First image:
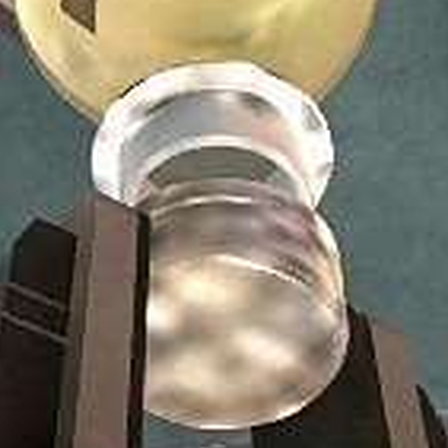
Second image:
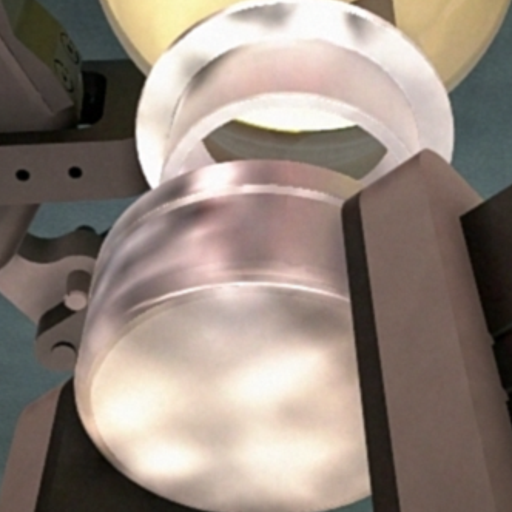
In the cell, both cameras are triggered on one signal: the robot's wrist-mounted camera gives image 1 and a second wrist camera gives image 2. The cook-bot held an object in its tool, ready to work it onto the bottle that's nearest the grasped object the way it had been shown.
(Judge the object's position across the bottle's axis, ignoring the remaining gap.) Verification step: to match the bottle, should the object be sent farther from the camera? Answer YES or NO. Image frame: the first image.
YES

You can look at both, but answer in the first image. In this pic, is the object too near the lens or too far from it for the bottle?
Too near

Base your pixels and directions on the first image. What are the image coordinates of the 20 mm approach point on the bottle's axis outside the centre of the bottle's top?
[228, 332]

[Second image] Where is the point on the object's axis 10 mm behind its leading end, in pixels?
[262, 389]

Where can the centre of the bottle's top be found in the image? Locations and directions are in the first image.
[216, 217]

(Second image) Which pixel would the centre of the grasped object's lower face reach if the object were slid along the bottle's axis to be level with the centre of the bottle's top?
[272, 210]

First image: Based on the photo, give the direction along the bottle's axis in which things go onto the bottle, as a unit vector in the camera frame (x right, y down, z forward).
[0.01, -0.52, 0.86]

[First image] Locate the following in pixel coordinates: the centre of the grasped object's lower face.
[218, 270]

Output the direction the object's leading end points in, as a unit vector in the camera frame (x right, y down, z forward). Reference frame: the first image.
[0.04, -0.52, 0.85]

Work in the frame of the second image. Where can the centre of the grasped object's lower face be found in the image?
[267, 296]

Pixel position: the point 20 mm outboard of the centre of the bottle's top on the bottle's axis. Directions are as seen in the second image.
[286, 370]

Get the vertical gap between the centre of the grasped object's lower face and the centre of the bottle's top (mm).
11.8 mm

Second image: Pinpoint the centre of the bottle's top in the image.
[291, 211]

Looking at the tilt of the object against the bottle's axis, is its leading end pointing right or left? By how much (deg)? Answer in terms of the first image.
right, 1°

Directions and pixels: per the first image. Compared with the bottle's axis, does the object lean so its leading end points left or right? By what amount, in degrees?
right, 1°

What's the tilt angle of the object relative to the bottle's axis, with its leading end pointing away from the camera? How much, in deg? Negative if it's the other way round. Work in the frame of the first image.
0

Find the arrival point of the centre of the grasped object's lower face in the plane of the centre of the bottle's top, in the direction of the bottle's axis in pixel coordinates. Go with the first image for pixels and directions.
[212, 206]

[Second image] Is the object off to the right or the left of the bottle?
It's off to the left.
